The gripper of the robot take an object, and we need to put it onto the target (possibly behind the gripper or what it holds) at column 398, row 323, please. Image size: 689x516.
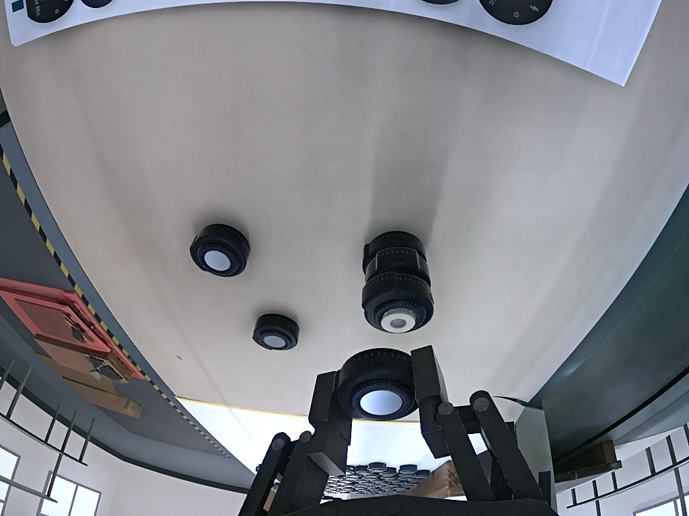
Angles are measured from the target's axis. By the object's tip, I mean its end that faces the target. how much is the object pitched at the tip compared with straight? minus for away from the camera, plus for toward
-14.6°

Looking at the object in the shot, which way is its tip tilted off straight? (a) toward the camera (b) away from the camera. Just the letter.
b

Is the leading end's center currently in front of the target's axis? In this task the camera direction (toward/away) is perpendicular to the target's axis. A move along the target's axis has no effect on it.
Yes

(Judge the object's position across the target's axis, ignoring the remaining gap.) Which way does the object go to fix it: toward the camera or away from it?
Away from the camera, 5.8 mm.

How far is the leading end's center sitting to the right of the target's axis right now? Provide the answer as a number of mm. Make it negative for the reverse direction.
-7.5

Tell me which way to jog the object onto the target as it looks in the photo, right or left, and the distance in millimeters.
Right, 7.5 millimeters

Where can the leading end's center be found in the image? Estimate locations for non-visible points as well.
[378, 376]

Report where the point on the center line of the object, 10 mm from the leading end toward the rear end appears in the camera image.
[378, 398]

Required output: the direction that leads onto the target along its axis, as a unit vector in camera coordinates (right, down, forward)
[0.07, -0.69, 0.72]

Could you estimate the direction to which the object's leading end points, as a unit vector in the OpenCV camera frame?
[0.08, -0.49, 0.87]

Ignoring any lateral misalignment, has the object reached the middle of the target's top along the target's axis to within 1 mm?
No

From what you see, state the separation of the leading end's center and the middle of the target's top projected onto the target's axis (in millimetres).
27.2 mm

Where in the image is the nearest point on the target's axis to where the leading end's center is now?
[399, 383]

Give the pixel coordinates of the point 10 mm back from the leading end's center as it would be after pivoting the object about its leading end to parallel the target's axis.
[378, 402]

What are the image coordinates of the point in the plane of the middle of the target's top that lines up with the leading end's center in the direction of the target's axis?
[379, 316]
